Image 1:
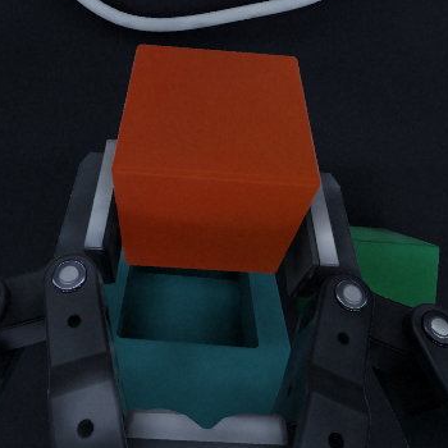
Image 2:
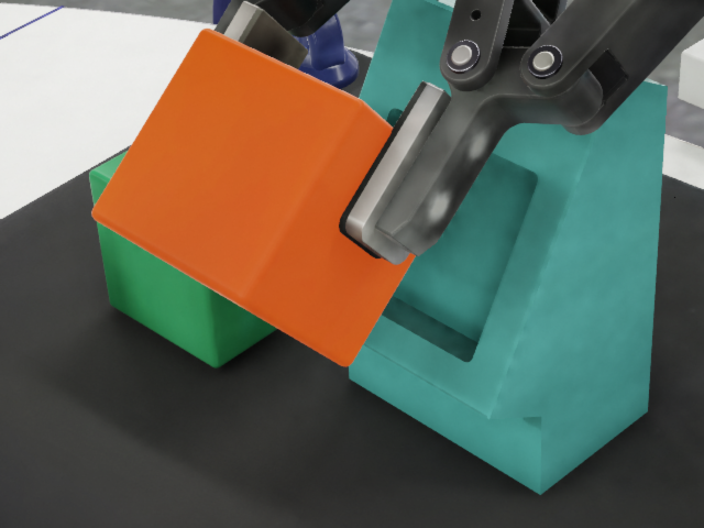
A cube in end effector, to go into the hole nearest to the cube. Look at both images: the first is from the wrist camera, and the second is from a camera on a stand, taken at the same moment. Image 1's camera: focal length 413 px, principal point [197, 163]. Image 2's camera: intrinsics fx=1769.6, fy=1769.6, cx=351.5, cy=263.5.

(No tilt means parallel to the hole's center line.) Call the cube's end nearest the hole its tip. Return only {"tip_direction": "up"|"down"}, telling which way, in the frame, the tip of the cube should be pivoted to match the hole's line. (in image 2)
{"tip_direction": "up"}

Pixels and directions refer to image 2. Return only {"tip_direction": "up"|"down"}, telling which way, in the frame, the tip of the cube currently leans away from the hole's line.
{"tip_direction": "down"}

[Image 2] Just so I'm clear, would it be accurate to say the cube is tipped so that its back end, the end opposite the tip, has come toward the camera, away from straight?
Yes

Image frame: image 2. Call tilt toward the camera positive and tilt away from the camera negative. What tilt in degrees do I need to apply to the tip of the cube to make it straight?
+9°

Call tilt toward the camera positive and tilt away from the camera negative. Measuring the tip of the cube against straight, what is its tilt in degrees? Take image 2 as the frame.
-9°

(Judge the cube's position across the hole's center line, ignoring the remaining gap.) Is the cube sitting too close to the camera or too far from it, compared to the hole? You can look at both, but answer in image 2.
Too far

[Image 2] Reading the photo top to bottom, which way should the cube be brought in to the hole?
Toward the top

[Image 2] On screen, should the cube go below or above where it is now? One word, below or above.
above
